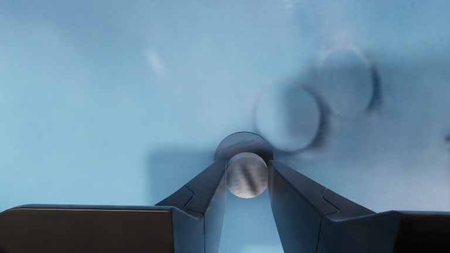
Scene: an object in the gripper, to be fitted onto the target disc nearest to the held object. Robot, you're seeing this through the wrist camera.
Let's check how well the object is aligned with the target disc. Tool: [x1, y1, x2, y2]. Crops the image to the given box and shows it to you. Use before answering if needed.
[190, 110, 310, 230]
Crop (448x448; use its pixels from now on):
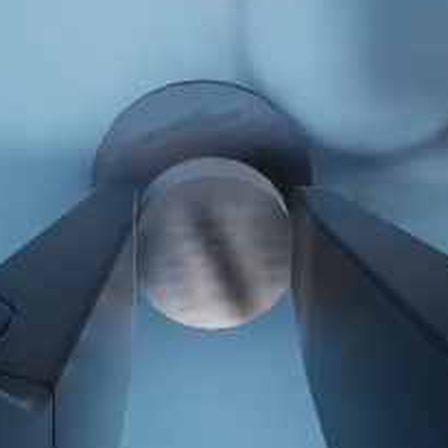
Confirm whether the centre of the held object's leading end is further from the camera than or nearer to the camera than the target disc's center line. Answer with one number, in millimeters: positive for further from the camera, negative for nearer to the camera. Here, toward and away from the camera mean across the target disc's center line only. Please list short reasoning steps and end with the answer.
Leading end at (210, 232), target disc at (201, 188)
Gap along the axis ≈ 9.3 mm
Pushed straight on, it lands at (205, 200)
Its miss has a component of 12.4 px further from the camera
Scale that way ≈ 6.83 px/mm
Offset = 12.4 / 6.83 = 1.8 mm
=> 1.8
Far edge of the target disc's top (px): (215, 287)
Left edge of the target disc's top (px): (91, 204)
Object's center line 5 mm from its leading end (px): (213, 250)
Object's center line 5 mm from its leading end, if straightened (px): (213, 251)
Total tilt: 1 degree
